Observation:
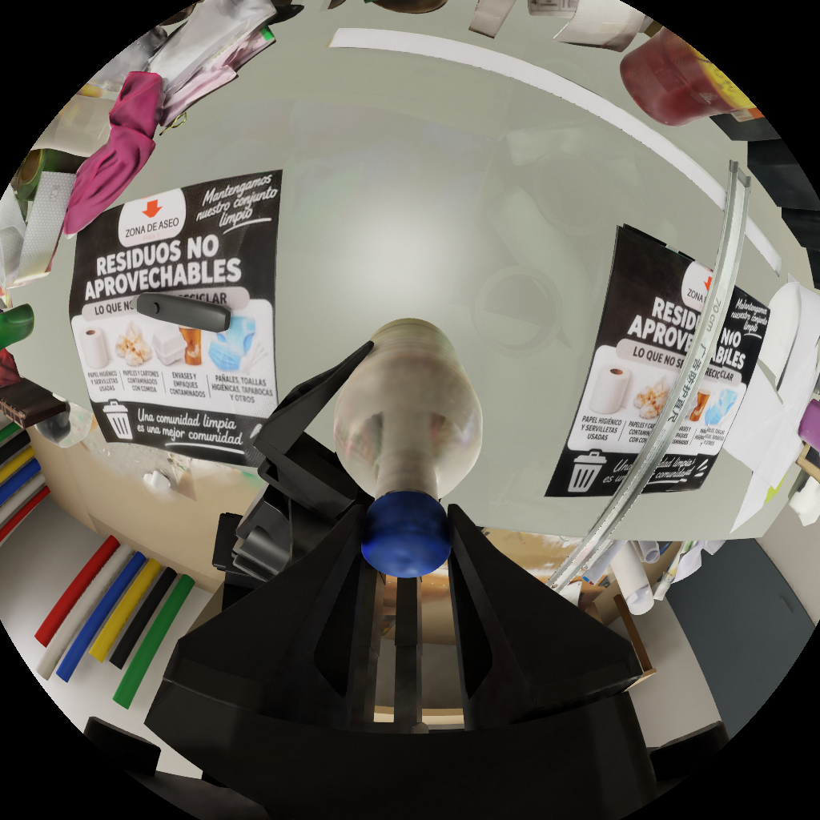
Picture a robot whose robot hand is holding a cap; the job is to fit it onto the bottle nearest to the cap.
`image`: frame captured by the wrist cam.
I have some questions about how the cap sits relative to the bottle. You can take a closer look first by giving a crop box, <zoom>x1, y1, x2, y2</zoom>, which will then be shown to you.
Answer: <zoom>330, 450, 470, 590</zoom>
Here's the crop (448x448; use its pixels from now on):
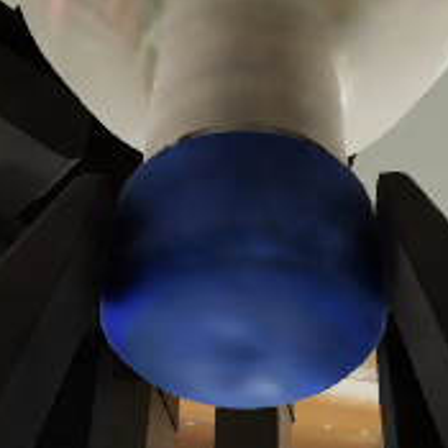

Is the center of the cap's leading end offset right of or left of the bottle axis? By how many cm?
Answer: 0.00 cm

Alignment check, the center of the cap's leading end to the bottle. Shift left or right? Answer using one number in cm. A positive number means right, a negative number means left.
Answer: 0.00

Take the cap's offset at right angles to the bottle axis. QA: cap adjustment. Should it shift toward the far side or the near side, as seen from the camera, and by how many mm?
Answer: Far side, 1.7 mm

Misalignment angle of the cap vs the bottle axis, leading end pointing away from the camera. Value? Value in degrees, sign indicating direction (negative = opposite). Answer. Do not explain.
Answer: 1
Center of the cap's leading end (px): (243, 229)
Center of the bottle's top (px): (244, 202)
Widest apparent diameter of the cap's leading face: 260 px
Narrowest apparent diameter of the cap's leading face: 182 px
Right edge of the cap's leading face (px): (374, 229)
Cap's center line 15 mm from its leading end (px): (243, 336)
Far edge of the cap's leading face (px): (242, 313)
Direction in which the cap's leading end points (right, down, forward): [-0.01, -0.42, 0.91]
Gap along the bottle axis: 0.59 cm
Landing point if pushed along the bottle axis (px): (244, 192)
